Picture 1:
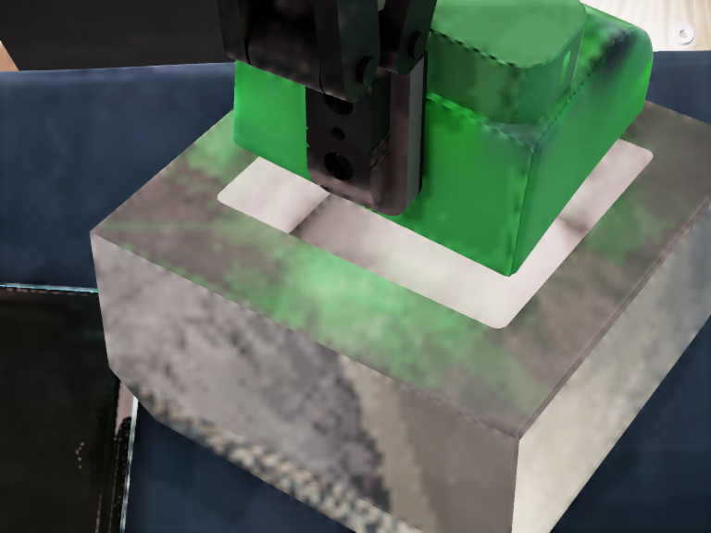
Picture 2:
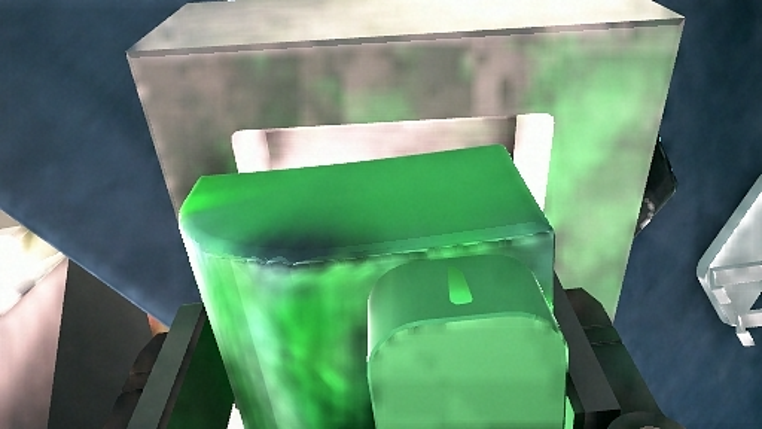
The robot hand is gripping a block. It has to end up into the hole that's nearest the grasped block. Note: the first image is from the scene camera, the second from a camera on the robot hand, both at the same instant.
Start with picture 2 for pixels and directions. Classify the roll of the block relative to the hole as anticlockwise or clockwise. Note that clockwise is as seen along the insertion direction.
anticlockwise

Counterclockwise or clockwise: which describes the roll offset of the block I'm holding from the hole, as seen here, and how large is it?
Counterclockwise, 3°.

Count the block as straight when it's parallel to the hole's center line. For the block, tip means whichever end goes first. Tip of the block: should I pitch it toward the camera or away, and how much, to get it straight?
Toward, 6°

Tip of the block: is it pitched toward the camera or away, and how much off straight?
Away, 6°

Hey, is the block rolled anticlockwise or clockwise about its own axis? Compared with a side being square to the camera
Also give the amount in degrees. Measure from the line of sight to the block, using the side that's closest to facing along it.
7° anticlockwise

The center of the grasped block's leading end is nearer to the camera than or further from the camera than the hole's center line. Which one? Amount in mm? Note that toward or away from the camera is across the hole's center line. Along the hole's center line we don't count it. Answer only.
4 mm further

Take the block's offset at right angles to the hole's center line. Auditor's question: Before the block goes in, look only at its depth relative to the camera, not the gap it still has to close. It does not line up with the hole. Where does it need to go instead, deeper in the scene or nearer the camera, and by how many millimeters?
Nearer the camera, 4 mm
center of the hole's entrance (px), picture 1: (436, 175)
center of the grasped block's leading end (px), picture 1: (440, 126)
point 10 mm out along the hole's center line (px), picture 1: (437, 138)
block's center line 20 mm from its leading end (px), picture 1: (451, 54)
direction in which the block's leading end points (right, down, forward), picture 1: [-0.08, 0.68, 0.73]
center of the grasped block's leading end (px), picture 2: (369, 296)
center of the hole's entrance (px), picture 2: (398, 262)
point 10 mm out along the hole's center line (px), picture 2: (400, 291)
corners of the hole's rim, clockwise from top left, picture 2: (229, 131), (555, 112), (524, 360), (283, 372)
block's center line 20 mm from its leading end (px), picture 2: (369, 356)
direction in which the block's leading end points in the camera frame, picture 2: [-0.01, -0.45, 0.89]
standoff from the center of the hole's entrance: 7 mm
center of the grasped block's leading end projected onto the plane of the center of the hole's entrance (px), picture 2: (370, 276)
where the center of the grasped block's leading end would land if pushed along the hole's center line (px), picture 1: (439, 152)
